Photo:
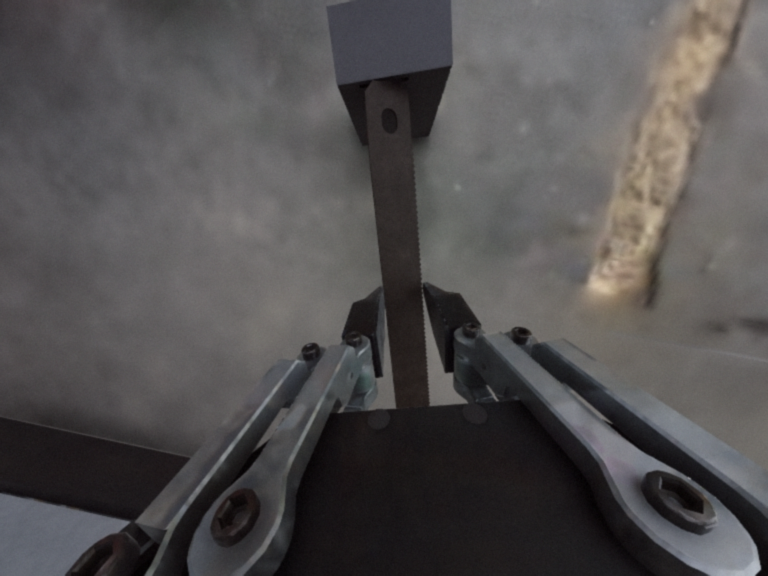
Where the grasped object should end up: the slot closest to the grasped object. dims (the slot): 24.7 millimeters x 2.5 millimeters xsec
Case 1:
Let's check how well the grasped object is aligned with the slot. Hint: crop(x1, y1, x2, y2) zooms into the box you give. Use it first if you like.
crop(280, 50, 520, 290)
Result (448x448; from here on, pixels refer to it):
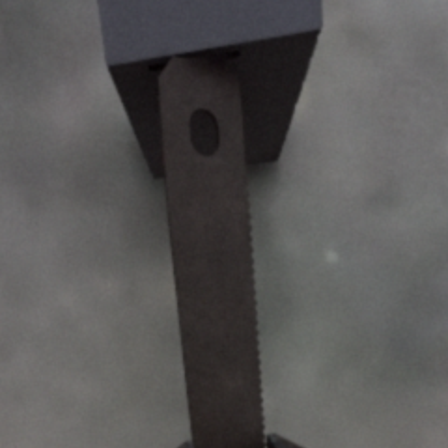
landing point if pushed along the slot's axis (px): (197, 59)
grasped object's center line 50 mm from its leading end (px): (214, 263)
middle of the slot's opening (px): (193, 61)
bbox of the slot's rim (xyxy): [147, 49, 240, 71]
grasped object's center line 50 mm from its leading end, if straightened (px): (215, 263)
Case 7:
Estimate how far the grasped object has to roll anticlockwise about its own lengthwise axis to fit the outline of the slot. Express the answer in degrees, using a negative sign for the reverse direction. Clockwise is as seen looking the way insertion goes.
22
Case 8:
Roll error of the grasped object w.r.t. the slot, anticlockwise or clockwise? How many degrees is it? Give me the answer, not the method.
clockwise, 22°
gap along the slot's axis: 0.3 mm
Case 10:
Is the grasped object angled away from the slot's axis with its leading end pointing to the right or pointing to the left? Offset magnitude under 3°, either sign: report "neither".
neither
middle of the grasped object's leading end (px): (197, 60)
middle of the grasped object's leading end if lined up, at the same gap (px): (193, 62)
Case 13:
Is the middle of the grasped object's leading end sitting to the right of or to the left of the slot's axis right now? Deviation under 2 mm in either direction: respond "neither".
neither
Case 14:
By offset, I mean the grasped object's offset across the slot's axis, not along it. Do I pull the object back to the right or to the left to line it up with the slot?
left
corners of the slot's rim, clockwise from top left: (147, 65), (240, 49), (240, 56), (148, 71)
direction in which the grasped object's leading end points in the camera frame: [-0.10, -0.97, -0.24]
